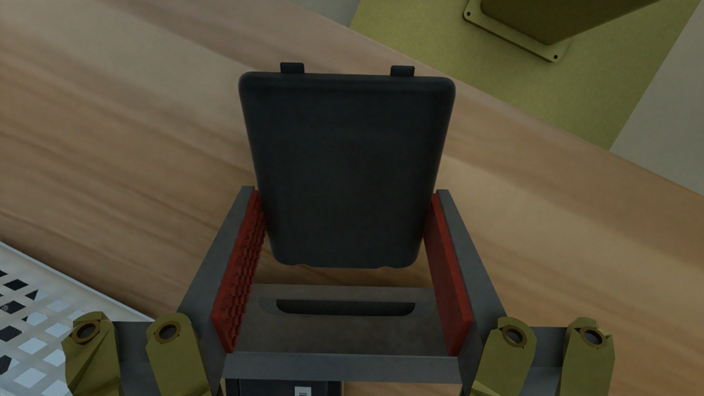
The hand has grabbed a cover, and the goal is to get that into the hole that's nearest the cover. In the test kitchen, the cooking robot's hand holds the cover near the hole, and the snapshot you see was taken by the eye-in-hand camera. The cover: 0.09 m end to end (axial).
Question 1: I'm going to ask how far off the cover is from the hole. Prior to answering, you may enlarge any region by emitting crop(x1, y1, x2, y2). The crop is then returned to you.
crop(180, 6, 570, 396)
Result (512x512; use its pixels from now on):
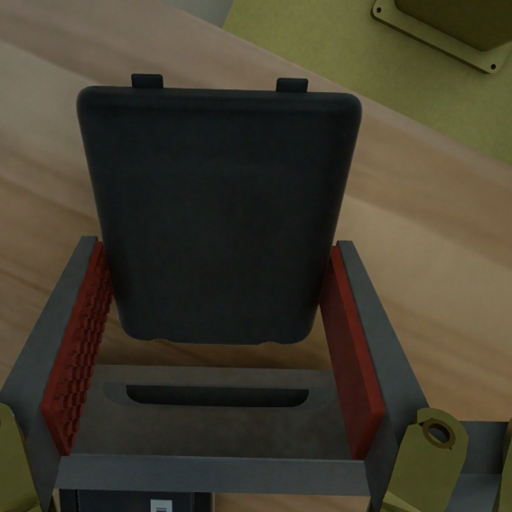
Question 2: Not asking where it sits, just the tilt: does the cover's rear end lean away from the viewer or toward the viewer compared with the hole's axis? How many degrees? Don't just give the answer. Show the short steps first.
Leading end at (215,339)
50 mm back along its center line: (217,226)
If it were straight, that would be at (217,220)
The difference has a component of 5.9 px toward the viewer
At about 2.11 px/mm, that's 5.9 / 2.11 = 2.8 mm
Its rear end leans asin(2.8 / 50) = 3° that way, so its leading end points away from the viewer
So: 3° toward
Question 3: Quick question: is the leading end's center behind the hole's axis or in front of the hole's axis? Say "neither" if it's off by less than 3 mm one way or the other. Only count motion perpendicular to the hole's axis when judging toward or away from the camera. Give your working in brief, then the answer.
Leading end at (215,339), hole at (217,396)
Gap along the axis ≈ 21.7 mm
Pushed straight in, it lands at (215,378)
Its miss has a component of 18.3 px away from the viewer
Scale that way ≈ 2.33 px/mm
Offset = 18.3 / 2.33 = 7.9 mm
So: behind
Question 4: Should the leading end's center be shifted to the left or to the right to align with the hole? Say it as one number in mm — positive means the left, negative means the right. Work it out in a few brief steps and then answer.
Leading end at (215,339), hole at (217,396)
Gap along the axis ≈ 21.7 mm
Pushed straight in, it lands at (215,378)
Its miss has a component of 2.1 px to the left
Scale that way ≈ 2.73 px/mm
Offset = 2.1 / 2.73 = 0.8 mm
So: -0.8
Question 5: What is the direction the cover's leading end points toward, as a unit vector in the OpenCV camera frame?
[-0.02, 0.74, 0.67]
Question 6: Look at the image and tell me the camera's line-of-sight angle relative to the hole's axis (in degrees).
34
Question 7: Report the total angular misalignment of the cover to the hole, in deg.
3
